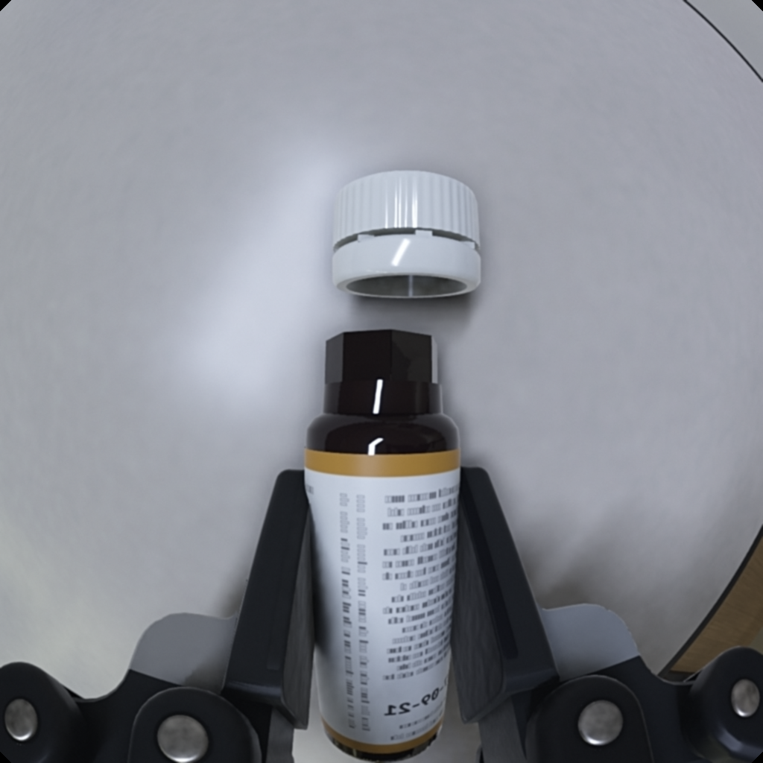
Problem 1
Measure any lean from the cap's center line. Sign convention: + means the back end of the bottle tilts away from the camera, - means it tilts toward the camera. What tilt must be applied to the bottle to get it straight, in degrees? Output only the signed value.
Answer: +10.1

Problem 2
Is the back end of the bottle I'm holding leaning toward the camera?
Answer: Yes.

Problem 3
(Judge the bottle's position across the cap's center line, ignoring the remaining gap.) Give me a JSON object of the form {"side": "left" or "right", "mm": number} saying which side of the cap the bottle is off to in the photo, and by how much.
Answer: {"side": "left", "mm": 3.8}

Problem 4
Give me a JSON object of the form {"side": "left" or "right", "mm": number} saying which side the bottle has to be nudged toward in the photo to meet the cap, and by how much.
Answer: {"side": "right", "mm": 3.8}

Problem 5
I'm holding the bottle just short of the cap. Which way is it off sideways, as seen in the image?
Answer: Left.

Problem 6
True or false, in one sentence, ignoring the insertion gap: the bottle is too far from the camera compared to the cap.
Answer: True, it is too far from the camera.

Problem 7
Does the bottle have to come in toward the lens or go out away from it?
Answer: in

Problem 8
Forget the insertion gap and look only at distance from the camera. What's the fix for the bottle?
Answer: Move it toward the camera.
